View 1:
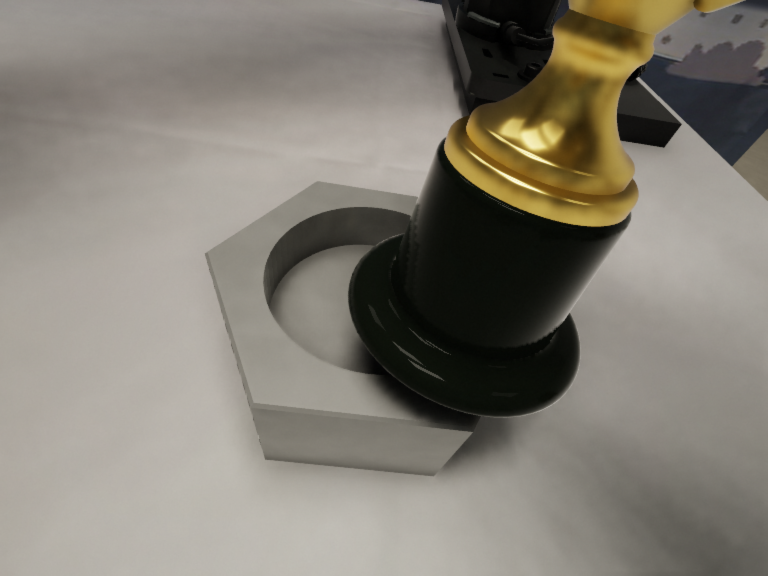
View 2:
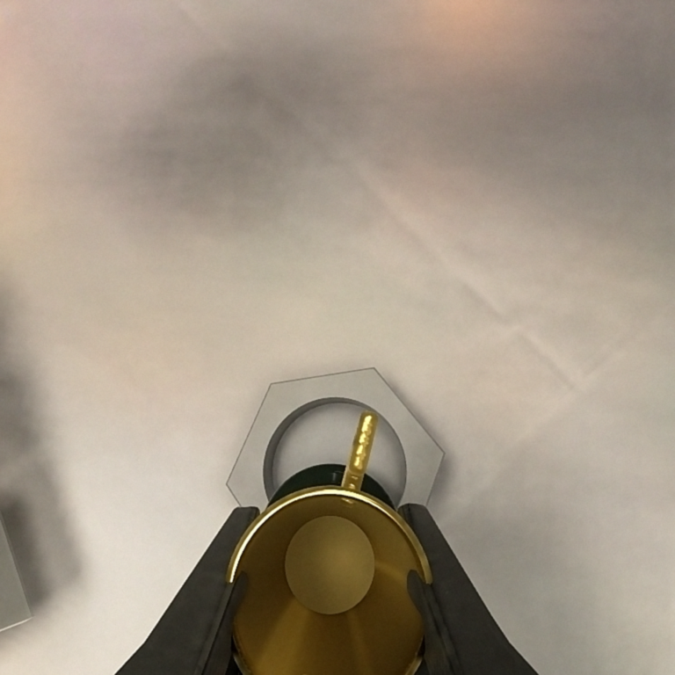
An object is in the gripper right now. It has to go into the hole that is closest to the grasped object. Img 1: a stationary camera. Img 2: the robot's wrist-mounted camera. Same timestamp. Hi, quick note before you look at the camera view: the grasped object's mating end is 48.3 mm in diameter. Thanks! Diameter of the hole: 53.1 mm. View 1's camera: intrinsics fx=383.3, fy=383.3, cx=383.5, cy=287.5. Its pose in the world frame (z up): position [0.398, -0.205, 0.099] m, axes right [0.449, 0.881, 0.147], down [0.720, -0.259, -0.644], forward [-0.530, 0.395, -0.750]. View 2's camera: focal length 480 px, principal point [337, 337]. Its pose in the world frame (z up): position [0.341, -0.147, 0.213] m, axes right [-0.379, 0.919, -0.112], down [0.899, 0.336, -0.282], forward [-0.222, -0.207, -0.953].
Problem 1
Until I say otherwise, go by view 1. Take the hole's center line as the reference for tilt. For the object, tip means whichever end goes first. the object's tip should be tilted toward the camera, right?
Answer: no

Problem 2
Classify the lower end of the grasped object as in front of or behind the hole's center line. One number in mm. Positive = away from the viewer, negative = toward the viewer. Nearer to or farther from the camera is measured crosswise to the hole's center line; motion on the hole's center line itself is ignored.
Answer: -9.0

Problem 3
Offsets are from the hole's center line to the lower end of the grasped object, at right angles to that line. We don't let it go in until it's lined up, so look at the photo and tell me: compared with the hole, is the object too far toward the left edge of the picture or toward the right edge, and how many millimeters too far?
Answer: Toward the right edge, 20.6 mm

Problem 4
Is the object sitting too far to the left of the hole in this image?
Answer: No

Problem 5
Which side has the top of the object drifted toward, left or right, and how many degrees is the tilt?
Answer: Right, 2°

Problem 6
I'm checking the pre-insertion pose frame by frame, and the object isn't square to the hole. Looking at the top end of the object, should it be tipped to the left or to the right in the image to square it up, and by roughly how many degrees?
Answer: To the left, about 2°
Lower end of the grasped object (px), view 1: [463, 309]
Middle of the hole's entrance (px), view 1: [377, 275]
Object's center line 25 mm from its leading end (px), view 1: [516, 206]
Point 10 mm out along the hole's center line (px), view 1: [383, 246]
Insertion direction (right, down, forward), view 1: [-0.15, 0.64, 0.75]
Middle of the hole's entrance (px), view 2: [333, 468]
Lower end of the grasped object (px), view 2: [330, 537]
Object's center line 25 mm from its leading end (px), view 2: [330, 545]
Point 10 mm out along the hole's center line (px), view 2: [330, 468]
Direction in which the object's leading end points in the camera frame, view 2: [-0.01, 0.30, 0.95]
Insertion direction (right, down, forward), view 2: [0.11, 0.28, 0.95]
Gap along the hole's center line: 8.2 mm
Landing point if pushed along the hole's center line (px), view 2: [333, 534]
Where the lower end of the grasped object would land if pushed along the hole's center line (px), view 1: [452, 331]

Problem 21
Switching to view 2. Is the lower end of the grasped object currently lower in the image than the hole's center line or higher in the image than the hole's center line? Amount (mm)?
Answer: Lower, 22.5 mm

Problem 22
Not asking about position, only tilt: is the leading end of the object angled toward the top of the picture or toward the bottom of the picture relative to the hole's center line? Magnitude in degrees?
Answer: Down, 1°
